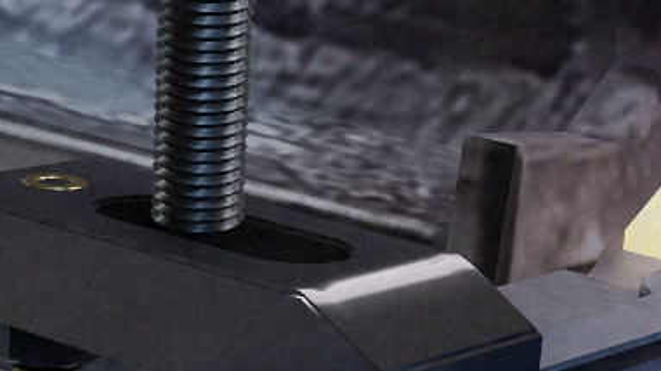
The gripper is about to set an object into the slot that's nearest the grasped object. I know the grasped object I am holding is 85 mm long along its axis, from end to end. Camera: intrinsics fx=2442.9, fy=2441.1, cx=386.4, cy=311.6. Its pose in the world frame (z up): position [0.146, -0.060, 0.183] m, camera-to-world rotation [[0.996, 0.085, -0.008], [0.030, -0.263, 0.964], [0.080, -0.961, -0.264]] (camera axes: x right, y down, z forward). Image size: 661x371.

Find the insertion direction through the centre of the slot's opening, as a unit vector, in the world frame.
[0.00, 0.00, -1.00]

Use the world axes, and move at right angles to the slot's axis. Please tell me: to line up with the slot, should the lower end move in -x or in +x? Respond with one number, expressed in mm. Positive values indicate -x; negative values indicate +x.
-3.5

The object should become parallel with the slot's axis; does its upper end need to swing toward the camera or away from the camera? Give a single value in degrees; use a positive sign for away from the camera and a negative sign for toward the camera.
9

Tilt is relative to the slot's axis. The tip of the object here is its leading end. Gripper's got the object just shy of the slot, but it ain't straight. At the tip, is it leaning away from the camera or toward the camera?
Away

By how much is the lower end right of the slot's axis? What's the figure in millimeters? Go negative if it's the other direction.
-3.5

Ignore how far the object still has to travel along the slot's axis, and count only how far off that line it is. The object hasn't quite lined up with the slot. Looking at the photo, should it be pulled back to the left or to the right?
It should be pulled back to the right.

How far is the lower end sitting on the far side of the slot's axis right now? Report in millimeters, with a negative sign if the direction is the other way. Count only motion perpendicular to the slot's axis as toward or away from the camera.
-0.1

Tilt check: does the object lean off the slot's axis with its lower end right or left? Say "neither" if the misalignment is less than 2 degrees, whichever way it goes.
neither

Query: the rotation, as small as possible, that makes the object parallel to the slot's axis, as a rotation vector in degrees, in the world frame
[-9, 0, 0]
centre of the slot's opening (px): (219, 227)
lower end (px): (197, 214)
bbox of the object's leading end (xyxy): [150, 196, 244, 232]
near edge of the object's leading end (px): (196, 232)
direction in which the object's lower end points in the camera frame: [-0.07, 0.91, 0.41]
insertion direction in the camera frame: [-0.08, 0.96, 0.26]
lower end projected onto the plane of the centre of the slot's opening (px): (196, 226)
